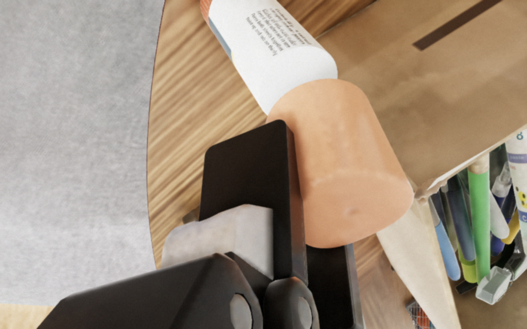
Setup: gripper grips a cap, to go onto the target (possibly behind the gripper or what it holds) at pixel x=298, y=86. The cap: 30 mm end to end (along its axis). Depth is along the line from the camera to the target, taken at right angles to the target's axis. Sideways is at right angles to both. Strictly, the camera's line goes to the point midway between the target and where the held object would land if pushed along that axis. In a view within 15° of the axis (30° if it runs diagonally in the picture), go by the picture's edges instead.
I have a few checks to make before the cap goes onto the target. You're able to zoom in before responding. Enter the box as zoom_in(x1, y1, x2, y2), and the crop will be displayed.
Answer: zoom_in(150, 0, 470, 320)
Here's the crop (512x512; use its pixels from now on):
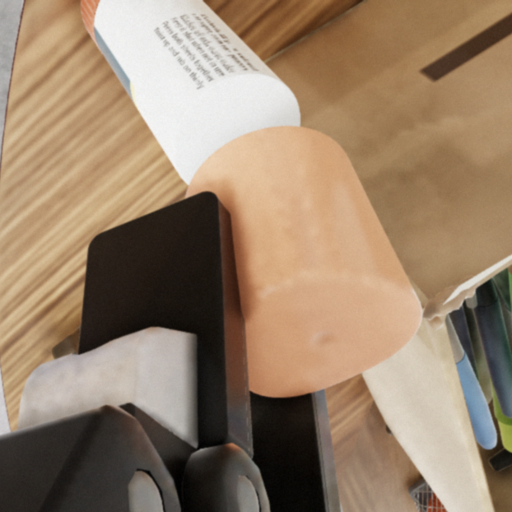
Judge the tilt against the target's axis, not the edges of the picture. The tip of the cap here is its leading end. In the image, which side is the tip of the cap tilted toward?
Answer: Right
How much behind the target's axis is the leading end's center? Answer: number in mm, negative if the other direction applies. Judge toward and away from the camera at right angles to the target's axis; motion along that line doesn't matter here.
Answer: -8.5
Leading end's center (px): (268, 196)
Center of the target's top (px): (238, 138)
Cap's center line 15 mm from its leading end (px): (293, 261)
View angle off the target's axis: 39 degrees
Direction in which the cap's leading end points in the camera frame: [-0.17, -0.71, 0.68]
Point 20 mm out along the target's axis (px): (283, 194)
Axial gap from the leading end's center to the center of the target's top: 26.9 mm
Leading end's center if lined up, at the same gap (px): (300, 217)
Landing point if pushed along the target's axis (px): (207, 117)
